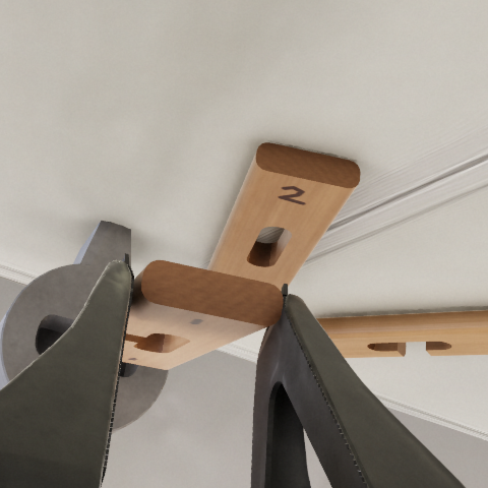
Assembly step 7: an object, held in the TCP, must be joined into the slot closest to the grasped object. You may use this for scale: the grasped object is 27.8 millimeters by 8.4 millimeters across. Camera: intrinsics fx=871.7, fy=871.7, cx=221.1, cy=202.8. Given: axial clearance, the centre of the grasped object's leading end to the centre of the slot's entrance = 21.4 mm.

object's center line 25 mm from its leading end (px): (147, 337)

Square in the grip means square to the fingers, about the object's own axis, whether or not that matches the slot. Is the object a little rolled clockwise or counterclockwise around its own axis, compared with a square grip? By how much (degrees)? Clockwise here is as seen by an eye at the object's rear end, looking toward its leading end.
0 deg

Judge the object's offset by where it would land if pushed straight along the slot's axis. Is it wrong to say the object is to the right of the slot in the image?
No

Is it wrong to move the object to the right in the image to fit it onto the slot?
Yes
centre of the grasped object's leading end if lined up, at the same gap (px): (107, 328)

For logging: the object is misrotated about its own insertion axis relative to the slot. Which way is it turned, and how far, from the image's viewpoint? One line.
counterclockwise 3 degrees
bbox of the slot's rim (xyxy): [35, 314, 140, 376]
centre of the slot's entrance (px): (89, 346)

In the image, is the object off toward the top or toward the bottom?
Bottom
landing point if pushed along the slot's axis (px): (110, 364)

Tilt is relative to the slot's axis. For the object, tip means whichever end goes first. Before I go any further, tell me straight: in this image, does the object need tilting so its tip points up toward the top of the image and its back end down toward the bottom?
No
